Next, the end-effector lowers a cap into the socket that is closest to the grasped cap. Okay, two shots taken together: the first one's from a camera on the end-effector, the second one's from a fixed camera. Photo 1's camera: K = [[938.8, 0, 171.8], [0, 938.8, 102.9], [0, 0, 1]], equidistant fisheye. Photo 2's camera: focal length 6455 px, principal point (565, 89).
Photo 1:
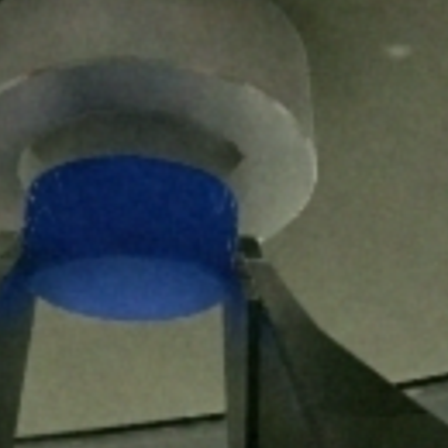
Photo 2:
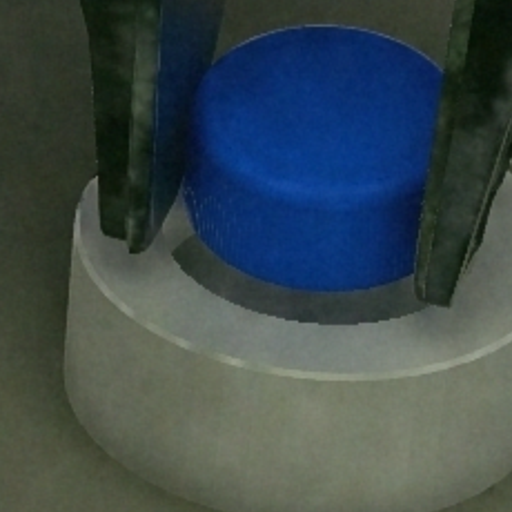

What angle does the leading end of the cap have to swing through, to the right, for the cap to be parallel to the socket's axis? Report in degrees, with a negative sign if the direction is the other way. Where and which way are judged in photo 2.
-1.6
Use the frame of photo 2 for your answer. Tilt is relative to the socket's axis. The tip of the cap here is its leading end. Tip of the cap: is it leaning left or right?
Right.
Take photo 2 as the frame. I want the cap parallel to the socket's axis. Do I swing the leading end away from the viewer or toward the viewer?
toward
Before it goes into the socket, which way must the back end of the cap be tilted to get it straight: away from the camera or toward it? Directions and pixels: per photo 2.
The back end must be tilted 7.9° away from the camera.
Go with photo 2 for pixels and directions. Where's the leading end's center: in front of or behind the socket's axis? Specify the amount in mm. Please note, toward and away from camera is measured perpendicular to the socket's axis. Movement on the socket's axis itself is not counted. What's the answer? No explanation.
0 mm
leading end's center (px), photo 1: (131, 205)
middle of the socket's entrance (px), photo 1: (134, 181)
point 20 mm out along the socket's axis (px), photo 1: (127, 300)
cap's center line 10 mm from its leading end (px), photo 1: (128, 269)
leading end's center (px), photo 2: (323, 198)
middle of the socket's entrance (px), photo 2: (320, 235)
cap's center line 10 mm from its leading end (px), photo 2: (327, 129)
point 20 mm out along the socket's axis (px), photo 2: (335, 83)
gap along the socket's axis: 5 mm
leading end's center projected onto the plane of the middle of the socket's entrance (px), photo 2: (320, 233)
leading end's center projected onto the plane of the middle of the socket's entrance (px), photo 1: (133, 179)
